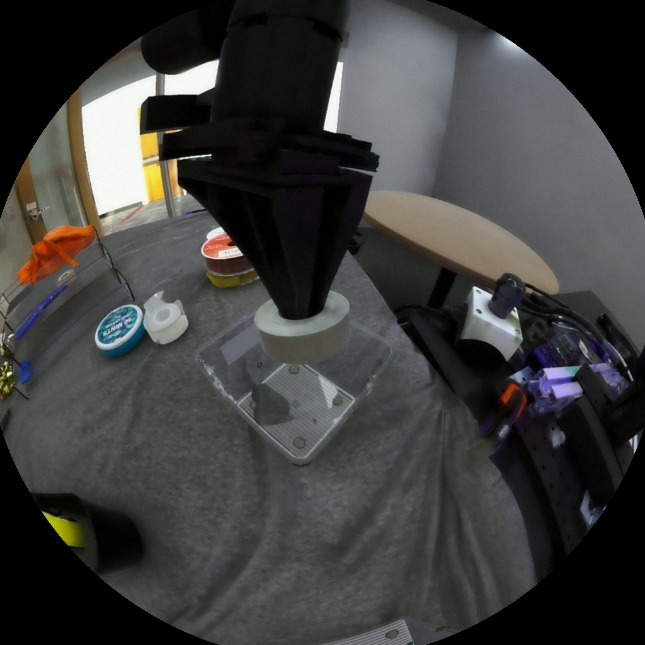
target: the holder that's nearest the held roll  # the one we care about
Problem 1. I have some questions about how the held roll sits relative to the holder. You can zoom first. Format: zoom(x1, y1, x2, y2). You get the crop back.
zoom(100, 210, 500, 610)
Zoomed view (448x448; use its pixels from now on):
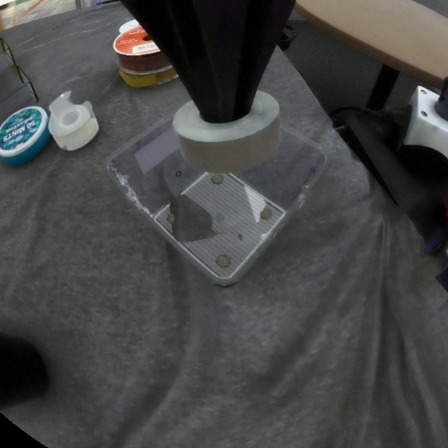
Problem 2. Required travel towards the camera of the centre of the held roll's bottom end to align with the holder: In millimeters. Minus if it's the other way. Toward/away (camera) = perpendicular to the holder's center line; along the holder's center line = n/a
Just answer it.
5
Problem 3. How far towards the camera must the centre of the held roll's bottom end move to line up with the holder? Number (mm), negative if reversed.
5
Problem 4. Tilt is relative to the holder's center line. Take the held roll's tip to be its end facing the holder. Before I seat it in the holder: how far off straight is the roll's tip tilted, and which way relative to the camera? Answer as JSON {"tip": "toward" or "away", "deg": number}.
{"tip": "toward", "deg": 14}
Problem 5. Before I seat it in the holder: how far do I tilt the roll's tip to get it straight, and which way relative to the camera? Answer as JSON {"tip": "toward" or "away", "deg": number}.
{"tip": "away", "deg": 14}
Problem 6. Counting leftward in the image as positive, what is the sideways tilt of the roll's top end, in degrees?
9°
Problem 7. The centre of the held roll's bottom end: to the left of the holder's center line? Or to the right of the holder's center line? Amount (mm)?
right, 7 mm
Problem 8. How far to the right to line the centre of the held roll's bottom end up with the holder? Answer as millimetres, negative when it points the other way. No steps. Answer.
-7
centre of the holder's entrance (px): [217, 160]
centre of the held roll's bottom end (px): [230, 140]
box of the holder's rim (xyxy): [102, 87, 331, 285]
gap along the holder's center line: 11 mm
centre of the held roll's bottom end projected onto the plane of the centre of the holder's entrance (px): [230, 153]
